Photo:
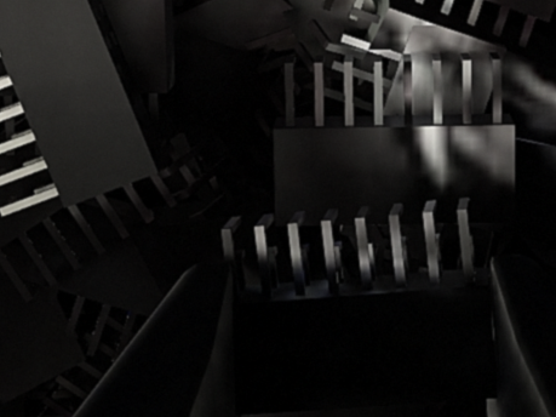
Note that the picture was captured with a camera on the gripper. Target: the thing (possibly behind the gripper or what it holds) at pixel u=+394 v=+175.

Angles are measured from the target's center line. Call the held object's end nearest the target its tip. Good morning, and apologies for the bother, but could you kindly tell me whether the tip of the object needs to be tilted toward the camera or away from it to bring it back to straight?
Toward
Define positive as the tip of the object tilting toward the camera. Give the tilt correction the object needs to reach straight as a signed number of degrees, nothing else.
2
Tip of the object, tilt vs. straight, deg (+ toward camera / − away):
-2°
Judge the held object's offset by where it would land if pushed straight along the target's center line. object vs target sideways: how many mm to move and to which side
2.9 mm, right
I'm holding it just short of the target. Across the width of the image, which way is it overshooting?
To the left.
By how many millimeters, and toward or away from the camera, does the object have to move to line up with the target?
6.3 mm toward the camera.
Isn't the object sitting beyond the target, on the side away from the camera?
Yes
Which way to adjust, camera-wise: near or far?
Near.
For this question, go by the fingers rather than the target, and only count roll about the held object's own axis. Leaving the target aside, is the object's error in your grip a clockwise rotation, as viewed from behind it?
No
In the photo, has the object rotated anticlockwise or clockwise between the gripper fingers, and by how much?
It has rotated 5° anticlockwise between the fingers.
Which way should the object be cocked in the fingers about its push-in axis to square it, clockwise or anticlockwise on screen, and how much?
clockwise, 5°
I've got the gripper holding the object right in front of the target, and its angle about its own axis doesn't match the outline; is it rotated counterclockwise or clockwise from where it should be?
It's rotated 5° counterclockwise from where it should be.
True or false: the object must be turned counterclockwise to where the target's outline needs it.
False
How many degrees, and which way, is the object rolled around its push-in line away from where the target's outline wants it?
5° counterclockwise.
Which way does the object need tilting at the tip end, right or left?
Left
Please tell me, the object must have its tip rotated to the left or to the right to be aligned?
To the left.
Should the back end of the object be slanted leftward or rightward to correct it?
It should be slanted rightward.
